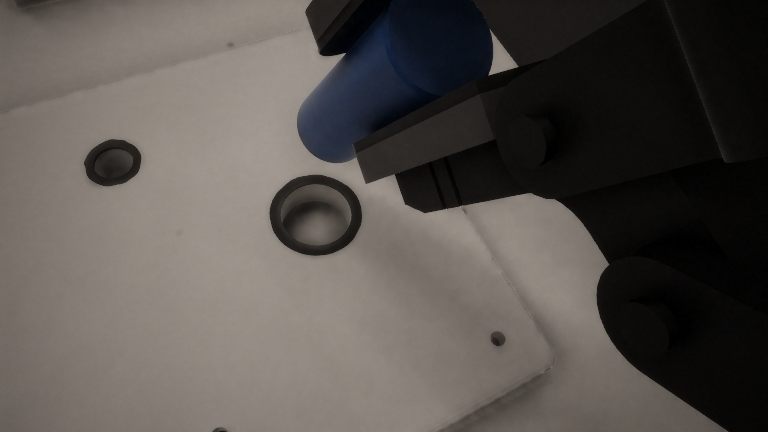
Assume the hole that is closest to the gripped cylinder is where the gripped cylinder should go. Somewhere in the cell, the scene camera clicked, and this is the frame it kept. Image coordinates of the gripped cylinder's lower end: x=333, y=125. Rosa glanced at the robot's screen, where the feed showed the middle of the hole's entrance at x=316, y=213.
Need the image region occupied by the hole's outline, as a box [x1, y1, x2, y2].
[280, 183, 351, 245]

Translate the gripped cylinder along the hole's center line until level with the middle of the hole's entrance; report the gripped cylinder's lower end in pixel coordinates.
x=328, y=183

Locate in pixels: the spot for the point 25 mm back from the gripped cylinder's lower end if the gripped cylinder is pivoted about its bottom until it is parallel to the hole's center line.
x=341, y=38

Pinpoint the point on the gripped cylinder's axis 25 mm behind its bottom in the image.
x=375, y=93

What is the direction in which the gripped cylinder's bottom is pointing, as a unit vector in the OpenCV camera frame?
[-0.36, 0.08, 0.93]

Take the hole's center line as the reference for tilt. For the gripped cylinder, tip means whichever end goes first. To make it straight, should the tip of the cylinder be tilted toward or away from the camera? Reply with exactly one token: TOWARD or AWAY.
TOWARD

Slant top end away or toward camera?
away

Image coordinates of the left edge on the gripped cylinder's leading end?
x=296, y=120

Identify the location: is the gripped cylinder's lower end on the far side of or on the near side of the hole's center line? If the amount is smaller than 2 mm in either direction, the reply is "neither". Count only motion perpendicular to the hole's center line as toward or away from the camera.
far side

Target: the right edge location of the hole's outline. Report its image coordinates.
x=351, y=216

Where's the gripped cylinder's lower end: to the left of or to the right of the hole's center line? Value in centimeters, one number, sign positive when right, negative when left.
0.24

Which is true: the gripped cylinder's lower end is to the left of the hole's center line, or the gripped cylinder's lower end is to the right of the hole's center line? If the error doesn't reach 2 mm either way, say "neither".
right

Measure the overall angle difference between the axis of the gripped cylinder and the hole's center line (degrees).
26.3
